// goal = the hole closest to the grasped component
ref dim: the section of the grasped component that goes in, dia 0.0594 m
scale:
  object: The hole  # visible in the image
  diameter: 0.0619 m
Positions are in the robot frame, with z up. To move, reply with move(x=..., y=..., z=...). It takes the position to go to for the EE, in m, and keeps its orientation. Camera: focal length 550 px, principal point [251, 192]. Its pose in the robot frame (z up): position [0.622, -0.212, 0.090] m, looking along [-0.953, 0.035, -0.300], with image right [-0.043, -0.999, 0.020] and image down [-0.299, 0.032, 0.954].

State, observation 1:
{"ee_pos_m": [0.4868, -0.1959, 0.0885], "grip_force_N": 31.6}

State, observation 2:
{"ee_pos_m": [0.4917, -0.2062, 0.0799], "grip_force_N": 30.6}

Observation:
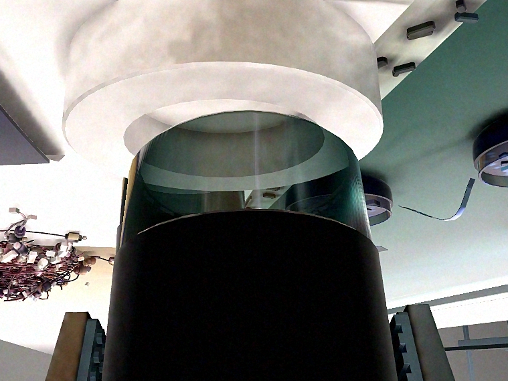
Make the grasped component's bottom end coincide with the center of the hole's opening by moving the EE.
move(x=0.4678, y=-0.1989, z=0.0616)
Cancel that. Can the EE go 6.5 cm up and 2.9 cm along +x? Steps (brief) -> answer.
Now at [0.4917, -0.2062, 0.0799]
Move by [0.0290, 0.0000, 0.0650]
x: 0.4917 + 0.0290 = 0.5207
y: -0.2062 + 0.0000 = -0.2062
z: 0.0799 + 0.0650 = 0.1449
Answer: move(x=0.5207, y=-0.2062, z=0.1449)
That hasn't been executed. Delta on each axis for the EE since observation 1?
[0.0049, -0.0103, -0.0086]
